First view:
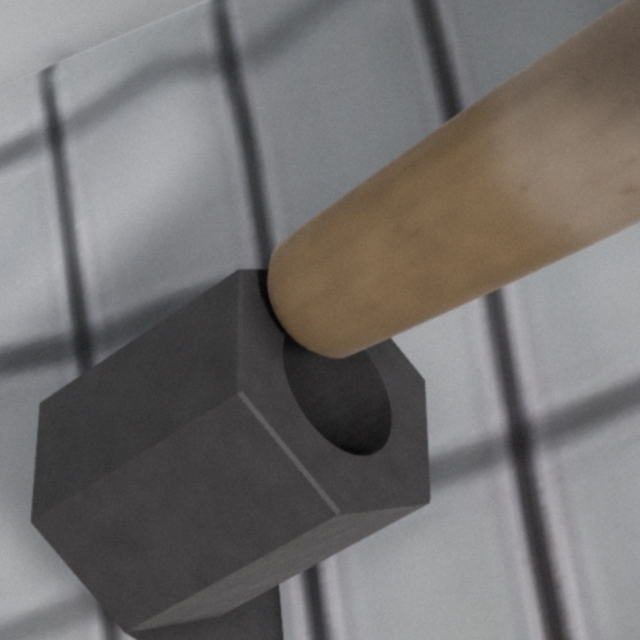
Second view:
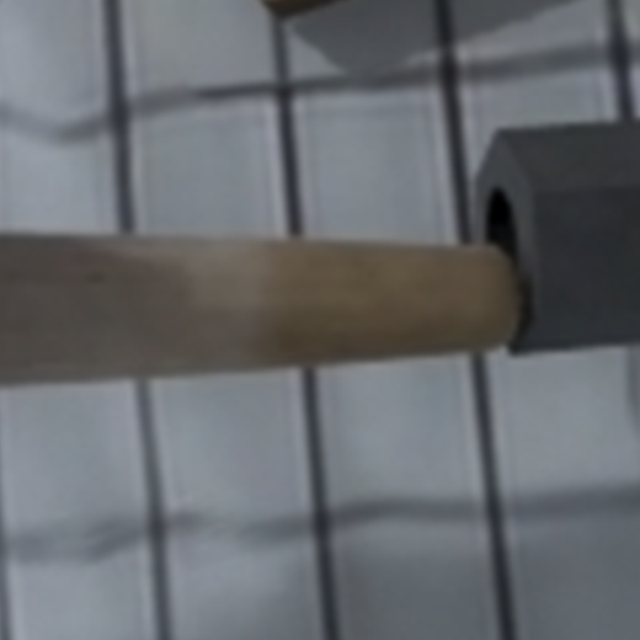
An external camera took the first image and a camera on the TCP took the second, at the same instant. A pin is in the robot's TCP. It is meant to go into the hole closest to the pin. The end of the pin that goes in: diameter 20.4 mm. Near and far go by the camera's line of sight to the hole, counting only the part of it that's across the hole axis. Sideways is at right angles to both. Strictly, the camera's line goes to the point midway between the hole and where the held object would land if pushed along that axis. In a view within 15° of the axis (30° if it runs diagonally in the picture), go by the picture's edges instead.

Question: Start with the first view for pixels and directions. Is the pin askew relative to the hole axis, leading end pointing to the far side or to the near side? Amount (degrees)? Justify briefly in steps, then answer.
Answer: If it were straight, the pin would be seen about 57° from end-on
It's seen about 53° from end-on
Its back end leans 57 - 53 = 4° to the near side, so its leading end points to the far side
Final answer: Far side, 4 deg
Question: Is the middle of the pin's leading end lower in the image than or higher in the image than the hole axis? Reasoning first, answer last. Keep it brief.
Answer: Leading end at x=302, y=305, hole at x=338, y=385
Gap along the axis ≈ 1.3 mm
Pushed straight in, it lands at x=295, y=310
Its miss has a component of 86.6 px toward the top of the picture
Scale that way ≈ 7.31 px/mm
Offset = 86.6 / 7.31 = 11.8 mm
Final answer: Higher
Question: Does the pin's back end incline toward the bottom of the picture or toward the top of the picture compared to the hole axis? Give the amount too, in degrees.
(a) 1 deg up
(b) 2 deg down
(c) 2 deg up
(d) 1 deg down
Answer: b
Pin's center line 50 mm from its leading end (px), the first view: x=588, y=140
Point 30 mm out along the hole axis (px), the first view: x=505, y=284
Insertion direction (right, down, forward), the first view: [-0.65, 0.42, 0.64]
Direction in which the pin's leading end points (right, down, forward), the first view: [-0.63, 0.37, 0.68]
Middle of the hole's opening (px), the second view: x=501, y=243
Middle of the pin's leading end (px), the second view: x=510, y=298
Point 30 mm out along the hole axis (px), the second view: x=339, y=257
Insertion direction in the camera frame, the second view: [0.99, -0.07, 0.14]
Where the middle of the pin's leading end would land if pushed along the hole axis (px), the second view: x=517, y=297
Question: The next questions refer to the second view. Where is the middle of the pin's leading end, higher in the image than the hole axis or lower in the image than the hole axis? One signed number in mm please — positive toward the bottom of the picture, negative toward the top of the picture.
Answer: +9.9
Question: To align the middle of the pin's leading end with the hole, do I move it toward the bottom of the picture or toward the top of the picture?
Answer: Up
